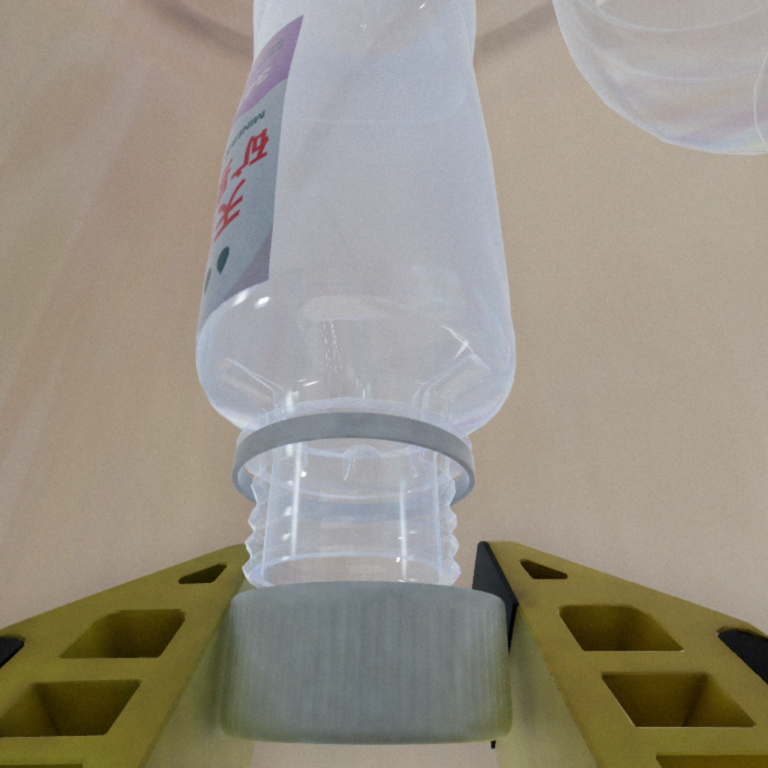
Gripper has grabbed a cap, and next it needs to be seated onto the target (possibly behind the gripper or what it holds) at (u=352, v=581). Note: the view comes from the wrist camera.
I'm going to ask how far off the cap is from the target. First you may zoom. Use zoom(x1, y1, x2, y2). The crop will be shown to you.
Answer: zoom(70, 298, 540, 768)
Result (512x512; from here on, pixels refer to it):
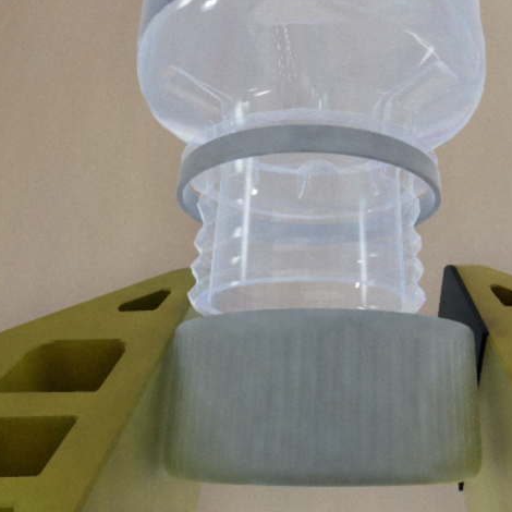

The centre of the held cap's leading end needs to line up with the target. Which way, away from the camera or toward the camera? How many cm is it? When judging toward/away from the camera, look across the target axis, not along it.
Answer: 0.0 cm

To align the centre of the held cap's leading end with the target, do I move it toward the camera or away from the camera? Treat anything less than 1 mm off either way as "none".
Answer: none

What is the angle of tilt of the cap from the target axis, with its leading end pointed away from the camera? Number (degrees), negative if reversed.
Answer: -2

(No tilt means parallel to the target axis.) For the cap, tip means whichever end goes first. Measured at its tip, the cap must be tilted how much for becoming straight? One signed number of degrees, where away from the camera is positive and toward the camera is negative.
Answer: +2°

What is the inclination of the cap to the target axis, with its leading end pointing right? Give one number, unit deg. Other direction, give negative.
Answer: 0
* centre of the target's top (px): (307, 308)
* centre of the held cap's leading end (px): (325, 334)
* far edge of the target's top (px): (308, 331)
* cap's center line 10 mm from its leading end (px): (323, 428)
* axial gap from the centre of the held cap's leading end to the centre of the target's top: 0.3 cm
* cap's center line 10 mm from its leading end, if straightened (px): (324, 428)
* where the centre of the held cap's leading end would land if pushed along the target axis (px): (325, 308)
